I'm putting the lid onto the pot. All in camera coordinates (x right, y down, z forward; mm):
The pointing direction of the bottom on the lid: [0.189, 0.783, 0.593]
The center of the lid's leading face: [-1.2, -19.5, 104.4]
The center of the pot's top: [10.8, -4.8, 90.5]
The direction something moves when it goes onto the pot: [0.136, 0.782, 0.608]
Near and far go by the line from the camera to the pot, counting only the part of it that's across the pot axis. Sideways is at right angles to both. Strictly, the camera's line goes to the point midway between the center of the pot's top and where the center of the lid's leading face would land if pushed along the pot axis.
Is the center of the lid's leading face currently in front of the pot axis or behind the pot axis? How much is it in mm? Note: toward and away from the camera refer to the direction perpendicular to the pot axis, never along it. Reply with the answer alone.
20.3 mm behind

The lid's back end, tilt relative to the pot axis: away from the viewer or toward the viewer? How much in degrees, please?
1 degree away

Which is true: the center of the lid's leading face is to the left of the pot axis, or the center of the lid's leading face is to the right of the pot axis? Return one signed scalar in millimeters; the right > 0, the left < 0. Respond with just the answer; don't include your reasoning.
-11.0

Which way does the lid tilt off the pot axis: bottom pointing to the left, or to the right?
right
